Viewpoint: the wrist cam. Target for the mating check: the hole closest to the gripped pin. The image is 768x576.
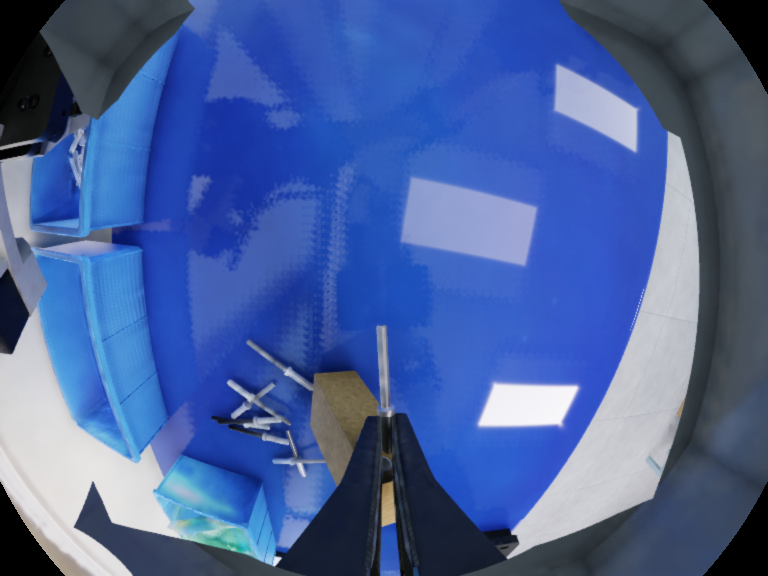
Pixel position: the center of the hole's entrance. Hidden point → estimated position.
(381, 463)
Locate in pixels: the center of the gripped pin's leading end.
(388, 451)
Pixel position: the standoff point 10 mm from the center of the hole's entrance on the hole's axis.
(386, 446)
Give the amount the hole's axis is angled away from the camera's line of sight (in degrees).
42°
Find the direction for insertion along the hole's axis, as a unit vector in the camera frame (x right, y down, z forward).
[-0.18, 0.95, 0.25]
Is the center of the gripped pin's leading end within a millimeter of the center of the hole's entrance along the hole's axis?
no
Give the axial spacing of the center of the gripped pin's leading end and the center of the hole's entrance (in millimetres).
10.1 mm
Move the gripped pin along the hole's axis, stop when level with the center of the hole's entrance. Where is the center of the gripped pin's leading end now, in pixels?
(383, 468)
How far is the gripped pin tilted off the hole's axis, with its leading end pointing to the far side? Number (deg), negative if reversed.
-5
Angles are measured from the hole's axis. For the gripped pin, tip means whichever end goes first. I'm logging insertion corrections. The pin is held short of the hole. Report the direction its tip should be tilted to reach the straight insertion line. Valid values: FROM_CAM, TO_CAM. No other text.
FROM_CAM
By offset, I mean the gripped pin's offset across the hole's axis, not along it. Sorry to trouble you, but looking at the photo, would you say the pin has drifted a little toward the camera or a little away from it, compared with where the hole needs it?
toward
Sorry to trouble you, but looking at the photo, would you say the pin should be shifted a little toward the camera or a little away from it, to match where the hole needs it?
away
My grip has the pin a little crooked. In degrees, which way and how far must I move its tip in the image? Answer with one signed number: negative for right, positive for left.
14°
